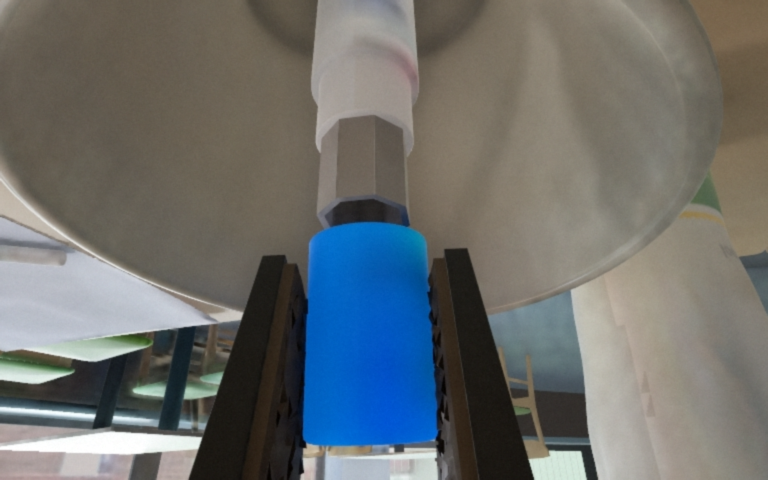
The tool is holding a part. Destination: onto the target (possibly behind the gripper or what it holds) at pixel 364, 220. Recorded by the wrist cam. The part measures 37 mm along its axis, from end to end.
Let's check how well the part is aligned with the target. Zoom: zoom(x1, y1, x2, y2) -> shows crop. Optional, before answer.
zoom(260, 100, 640, 480)
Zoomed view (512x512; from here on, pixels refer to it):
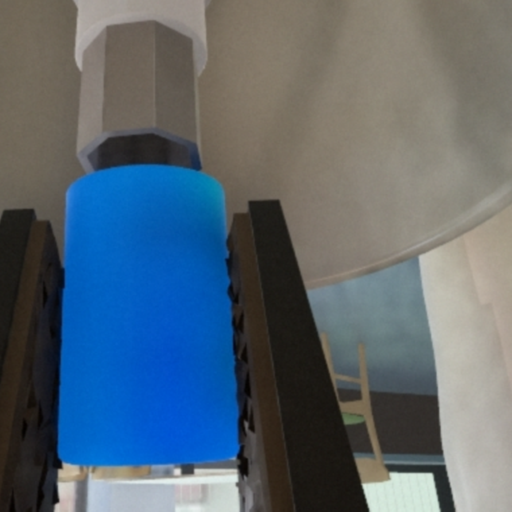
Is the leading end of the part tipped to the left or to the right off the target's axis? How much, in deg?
1.0 degrees left
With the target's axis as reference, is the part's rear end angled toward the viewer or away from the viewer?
Away
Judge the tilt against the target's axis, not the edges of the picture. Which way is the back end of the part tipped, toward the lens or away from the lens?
Away from the lens
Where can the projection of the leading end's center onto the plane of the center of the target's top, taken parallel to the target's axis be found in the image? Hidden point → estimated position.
[145, 178]
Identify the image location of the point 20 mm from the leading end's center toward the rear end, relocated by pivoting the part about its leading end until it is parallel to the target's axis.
[145, 324]
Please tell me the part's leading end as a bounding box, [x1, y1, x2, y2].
[66, 163, 223, 219]
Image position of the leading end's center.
[145, 195]
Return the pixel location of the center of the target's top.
[140, 162]
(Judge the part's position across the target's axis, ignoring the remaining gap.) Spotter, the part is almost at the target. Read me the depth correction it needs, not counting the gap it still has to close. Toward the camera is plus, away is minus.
+4.9 mm
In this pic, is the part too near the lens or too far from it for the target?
Too far
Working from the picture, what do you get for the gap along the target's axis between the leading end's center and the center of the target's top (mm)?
3.0
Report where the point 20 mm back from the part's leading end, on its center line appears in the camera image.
[147, 327]
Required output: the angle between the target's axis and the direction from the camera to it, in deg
59.6
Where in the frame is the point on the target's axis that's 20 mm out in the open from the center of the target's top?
[140, 291]
